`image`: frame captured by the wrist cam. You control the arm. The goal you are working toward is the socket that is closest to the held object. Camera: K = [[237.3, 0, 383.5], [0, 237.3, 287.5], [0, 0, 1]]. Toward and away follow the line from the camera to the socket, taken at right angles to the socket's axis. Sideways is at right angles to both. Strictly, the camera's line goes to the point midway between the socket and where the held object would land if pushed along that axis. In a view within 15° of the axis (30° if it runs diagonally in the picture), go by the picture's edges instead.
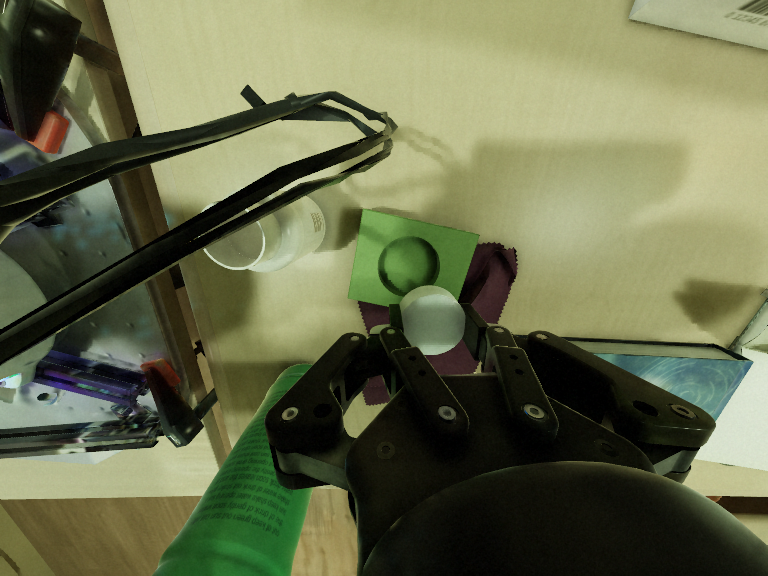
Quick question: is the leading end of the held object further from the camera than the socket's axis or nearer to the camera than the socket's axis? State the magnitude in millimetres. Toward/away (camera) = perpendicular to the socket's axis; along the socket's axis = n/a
31.7 mm further
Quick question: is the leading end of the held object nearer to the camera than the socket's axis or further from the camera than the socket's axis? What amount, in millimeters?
31.7 mm further
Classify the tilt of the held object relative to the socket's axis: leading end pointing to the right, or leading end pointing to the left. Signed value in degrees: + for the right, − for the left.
-1
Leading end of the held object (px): (427, 314)
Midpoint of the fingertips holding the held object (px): (427, 315)
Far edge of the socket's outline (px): (418, 295)
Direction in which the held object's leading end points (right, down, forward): [0.00, -0.32, 0.95]
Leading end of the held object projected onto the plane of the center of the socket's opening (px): (423, 302)
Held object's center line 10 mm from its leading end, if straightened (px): (430, 320)
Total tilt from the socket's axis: 1 degree
